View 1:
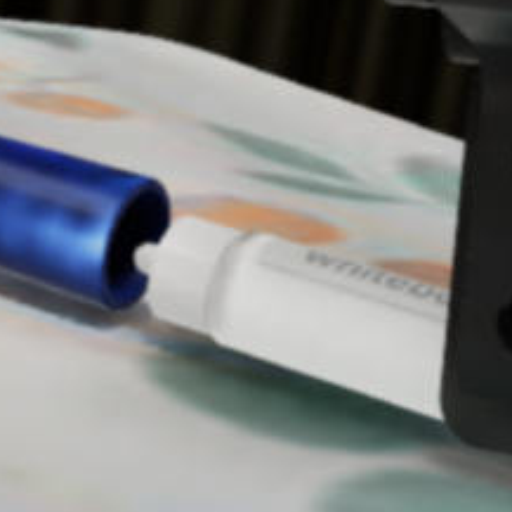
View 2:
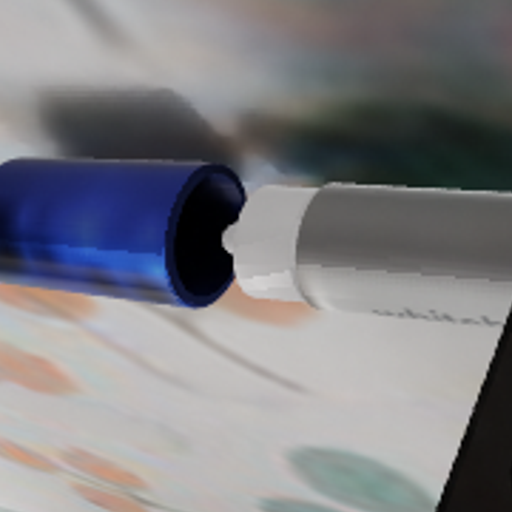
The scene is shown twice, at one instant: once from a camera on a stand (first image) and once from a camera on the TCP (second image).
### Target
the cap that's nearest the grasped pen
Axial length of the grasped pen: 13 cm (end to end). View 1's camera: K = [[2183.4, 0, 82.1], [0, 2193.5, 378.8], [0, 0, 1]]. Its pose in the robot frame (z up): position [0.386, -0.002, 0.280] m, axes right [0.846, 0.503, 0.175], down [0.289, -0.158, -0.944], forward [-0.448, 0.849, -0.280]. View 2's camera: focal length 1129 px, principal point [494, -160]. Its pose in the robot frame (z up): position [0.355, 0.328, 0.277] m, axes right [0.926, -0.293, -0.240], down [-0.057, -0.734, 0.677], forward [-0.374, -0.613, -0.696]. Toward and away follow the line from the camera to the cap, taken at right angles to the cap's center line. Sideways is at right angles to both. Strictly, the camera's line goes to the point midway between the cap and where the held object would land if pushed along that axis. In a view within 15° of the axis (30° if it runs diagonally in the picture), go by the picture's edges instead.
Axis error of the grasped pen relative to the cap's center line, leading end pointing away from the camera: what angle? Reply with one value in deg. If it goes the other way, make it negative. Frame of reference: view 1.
0.2
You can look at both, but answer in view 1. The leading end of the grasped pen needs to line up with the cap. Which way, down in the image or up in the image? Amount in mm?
Up, 1 mm
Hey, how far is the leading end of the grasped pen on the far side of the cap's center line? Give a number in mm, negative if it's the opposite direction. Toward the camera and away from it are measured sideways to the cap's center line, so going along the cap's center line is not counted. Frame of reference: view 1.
-1
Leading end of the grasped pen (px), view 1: [136, 254]
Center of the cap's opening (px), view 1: [137, 246]
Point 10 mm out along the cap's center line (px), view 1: [211, 269]
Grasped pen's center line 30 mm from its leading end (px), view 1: [366, 329]
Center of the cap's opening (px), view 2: [211, 234]
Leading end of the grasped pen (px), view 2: [225, 237]
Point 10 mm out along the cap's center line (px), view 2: [284, 240]
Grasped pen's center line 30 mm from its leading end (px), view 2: [457, 255]
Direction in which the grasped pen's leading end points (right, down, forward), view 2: [-0.93, 0.06, 0.36]
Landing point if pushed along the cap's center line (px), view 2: [219, 237]
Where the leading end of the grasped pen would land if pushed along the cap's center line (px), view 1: [129, 252]
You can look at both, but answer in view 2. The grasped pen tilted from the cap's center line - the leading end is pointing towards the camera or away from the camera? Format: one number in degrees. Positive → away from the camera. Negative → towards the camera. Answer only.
-0.4
